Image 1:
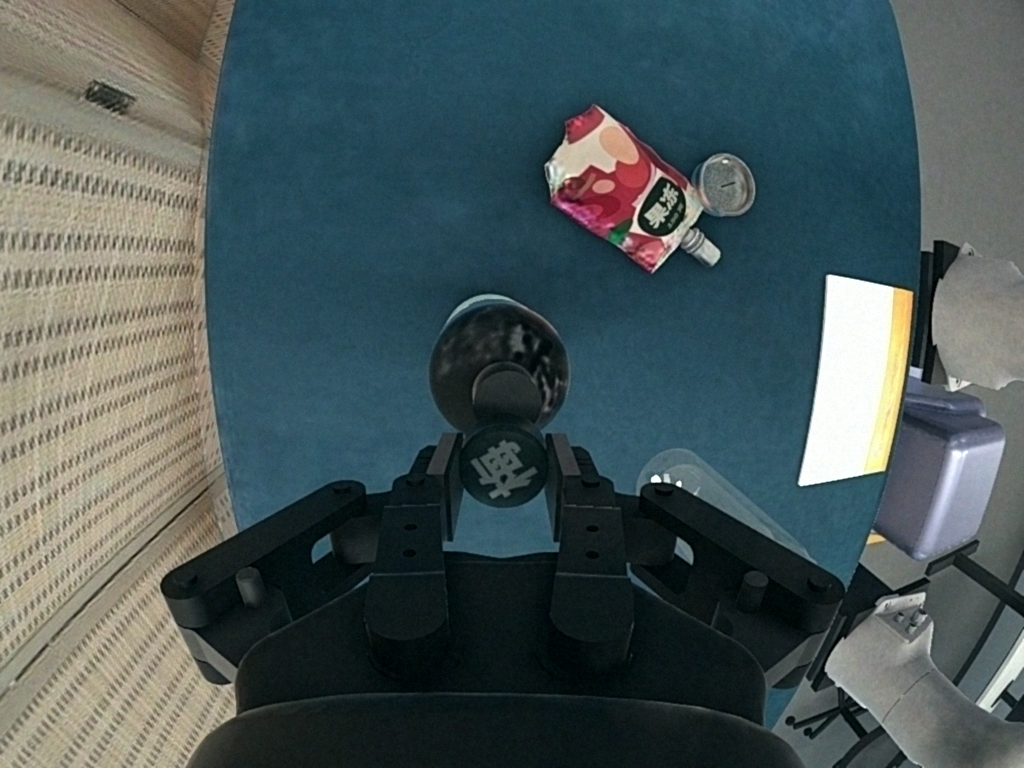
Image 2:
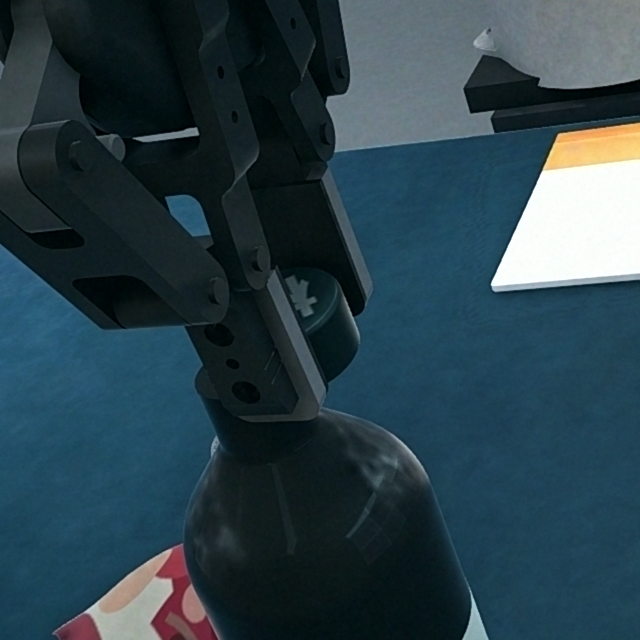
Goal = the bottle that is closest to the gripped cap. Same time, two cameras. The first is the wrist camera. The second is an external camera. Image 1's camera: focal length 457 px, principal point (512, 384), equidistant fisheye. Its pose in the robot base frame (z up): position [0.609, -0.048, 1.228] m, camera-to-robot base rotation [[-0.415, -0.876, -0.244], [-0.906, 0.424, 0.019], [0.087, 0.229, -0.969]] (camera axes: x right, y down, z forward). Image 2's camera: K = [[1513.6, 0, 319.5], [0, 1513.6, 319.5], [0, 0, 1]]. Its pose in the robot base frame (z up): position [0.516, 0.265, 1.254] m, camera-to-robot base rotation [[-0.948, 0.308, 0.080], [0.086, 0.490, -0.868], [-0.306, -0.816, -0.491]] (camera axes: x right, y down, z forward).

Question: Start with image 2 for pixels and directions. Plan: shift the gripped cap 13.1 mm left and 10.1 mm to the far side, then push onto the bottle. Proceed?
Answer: Not yet. Swing the gripped cap's rear end 4° to the far side, pivoting on its leading end. Then make that move, and guide it straight on.
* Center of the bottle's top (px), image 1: (507, 404)
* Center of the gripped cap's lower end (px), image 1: (504, 452)
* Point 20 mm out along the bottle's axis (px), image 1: (512, 422)
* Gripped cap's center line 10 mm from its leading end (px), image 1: (503, 464)
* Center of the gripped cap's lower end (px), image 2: (298, 356)
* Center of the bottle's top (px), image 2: (242, 368)
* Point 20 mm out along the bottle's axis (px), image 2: (213, 298)
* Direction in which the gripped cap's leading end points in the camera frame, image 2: [0.32, 0.77, 0.56]
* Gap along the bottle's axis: 3.3 mm
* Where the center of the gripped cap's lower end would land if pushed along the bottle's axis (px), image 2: (302, 367)
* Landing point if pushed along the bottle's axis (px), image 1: (503, 449)
